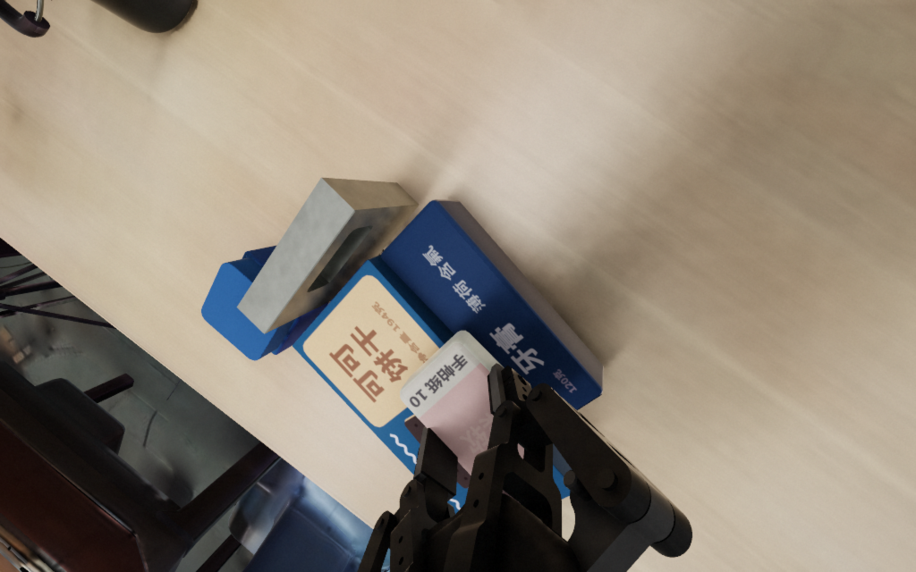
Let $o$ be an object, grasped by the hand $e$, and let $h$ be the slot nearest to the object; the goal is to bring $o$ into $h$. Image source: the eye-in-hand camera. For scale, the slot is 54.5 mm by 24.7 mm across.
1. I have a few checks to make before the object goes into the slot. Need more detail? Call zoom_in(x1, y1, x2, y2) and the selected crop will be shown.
zoom_in(170, 120, 580, 530)
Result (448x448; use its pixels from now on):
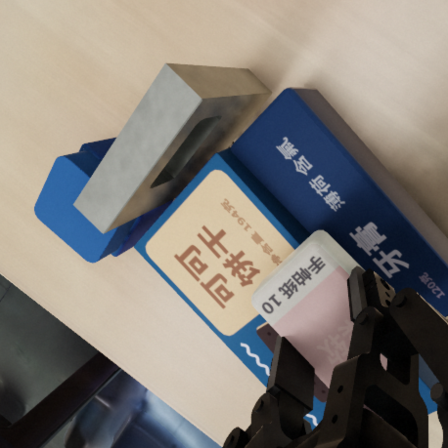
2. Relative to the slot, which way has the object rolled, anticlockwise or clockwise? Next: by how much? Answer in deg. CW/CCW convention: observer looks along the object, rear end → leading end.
clockwise, 7°
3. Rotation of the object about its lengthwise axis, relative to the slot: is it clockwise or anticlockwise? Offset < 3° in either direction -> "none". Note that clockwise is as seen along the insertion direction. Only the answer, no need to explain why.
clockwise
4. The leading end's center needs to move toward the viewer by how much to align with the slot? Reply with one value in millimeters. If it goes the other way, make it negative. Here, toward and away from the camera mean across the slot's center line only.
-8
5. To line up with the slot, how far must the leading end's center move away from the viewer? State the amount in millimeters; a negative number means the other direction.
8
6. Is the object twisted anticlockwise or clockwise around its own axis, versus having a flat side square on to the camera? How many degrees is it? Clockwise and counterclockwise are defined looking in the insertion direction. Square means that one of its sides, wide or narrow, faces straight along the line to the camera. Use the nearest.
anticlockwise, 26°
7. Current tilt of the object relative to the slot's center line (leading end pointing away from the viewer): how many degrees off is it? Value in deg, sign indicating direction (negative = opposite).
-1
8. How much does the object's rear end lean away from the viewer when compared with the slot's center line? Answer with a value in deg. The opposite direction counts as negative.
1
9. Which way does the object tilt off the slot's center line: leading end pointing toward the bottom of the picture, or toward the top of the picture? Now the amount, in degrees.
up, 1°
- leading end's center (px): (284, 262)
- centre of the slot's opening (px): (185, 152)
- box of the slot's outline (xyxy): [147, 114, 224, 190]
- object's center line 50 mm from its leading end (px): (349, 328)
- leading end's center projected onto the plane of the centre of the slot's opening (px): (175, 155)
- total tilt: 1°
